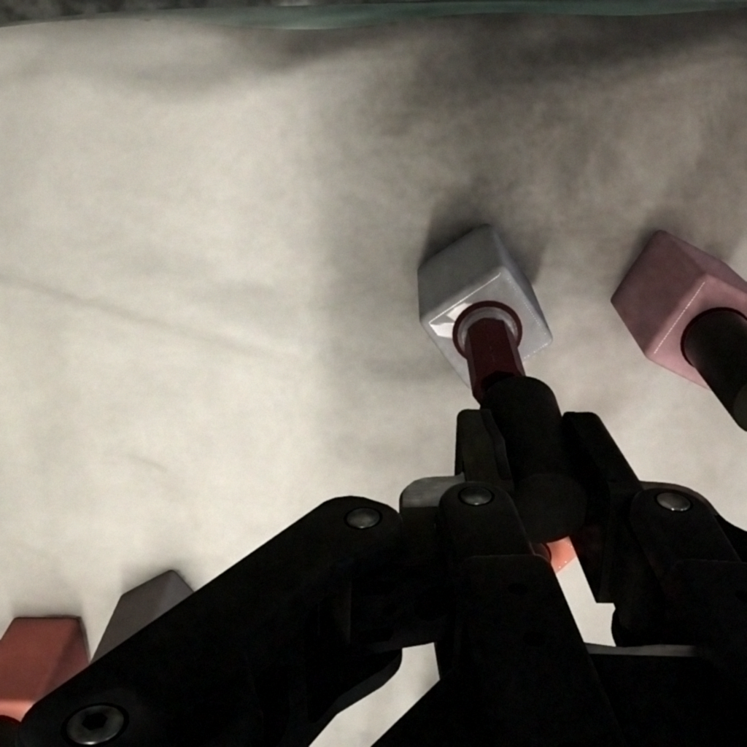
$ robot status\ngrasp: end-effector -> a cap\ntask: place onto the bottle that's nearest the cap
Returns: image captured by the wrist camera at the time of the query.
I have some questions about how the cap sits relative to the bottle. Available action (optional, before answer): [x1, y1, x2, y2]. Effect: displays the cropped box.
[370, 340, 610, 580]
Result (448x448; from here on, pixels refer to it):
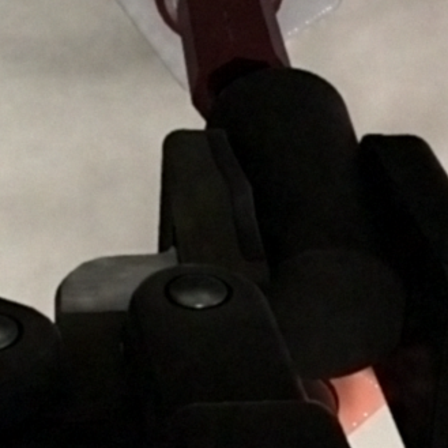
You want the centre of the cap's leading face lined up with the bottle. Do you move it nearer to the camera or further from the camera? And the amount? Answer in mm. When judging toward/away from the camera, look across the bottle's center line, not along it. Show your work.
Leading end at (276, 127), bottle at (243, 92)
Gap along the axis ≈ 7.2 mm
Pushed straight on, it lands at (269, 99)
Its miss has a component of 13.3 px further from the camera
Scale that way ≈ 7.3 px/mm
Offset = 13.3 / 7.3 = 1.8 mm
So: 1.8 mm nearer
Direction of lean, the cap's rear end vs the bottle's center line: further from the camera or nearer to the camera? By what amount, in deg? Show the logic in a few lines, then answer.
If it were straight, the cap would be seen about 29° from end-on
It's seen about 33° from end-on
Its rear end leans 33 - 29 = 4° further from the camera, so its leading end points nearer to the camera
So: 4 deg further
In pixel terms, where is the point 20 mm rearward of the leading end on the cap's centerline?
(301, 228)
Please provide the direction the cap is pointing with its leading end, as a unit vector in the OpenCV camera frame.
[0.02, -0.50, 0.87]
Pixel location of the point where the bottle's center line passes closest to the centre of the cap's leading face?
(250, 119)
